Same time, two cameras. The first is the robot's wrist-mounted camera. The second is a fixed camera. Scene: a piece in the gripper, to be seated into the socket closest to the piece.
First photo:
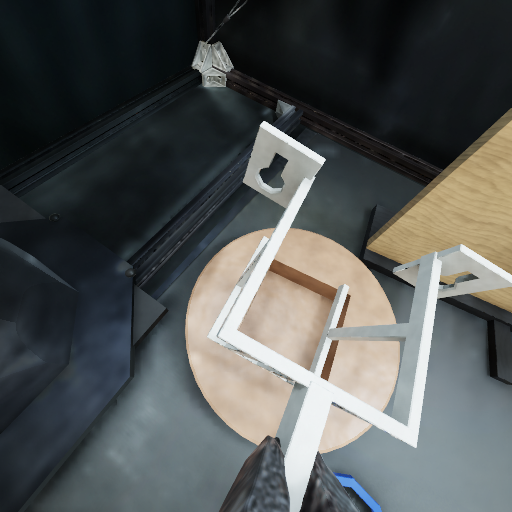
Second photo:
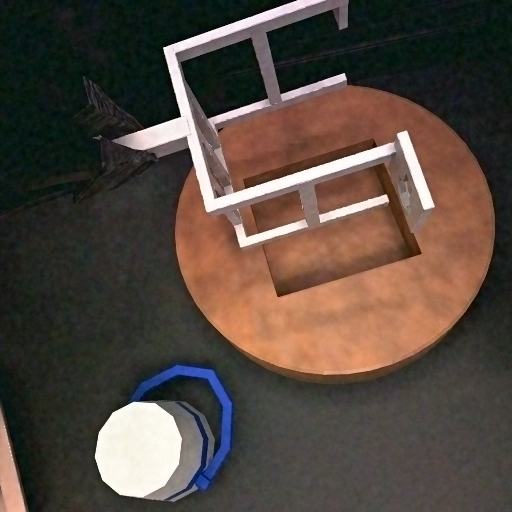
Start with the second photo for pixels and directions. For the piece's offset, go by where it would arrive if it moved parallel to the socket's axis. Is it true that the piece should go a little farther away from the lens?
No
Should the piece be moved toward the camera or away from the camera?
toward the camera
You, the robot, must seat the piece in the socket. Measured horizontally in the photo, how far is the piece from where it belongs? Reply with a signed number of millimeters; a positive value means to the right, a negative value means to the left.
-13.7 mm
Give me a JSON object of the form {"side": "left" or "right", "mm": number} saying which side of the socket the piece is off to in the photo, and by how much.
{"side": "left", "mm": 13.7}
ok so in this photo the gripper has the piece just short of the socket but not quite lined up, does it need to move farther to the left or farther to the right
farther to the right
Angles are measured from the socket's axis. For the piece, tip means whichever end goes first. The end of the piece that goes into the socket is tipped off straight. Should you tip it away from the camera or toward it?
toward
